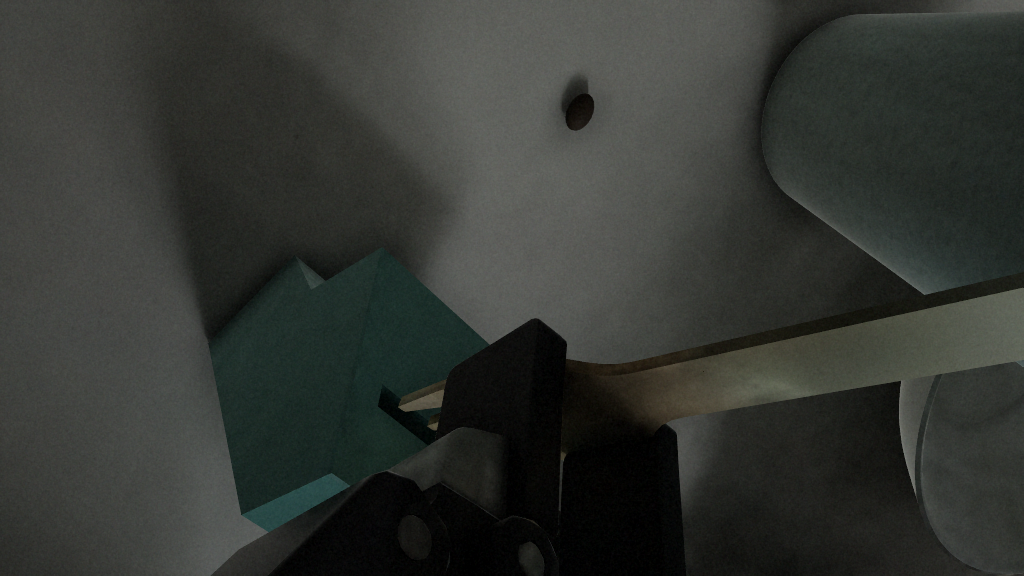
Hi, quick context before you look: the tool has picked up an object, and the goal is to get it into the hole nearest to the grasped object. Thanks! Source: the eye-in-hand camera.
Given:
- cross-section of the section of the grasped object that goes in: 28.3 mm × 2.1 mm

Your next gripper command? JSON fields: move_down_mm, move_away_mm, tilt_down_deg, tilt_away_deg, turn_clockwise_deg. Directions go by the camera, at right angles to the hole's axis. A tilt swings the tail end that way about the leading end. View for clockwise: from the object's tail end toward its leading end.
{"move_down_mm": 0.0, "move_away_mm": 2.8, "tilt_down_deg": -9, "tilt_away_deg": 16, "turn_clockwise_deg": 2}
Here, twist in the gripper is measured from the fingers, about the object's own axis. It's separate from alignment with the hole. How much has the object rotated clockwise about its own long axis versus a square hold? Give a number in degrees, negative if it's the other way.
-1
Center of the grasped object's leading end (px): (445, 432)
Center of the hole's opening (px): (434, 437)
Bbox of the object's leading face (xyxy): [396, 396, 491, 466]
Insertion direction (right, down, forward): [-0.79, 0.42, 0.45]
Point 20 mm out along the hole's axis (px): (512, 401)
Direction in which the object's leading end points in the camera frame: [-0.69, 0.23, 0.69]
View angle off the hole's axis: 55°
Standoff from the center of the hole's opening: 5.0 mm
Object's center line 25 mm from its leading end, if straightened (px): (548, 385)
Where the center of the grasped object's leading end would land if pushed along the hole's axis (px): (426, 441)
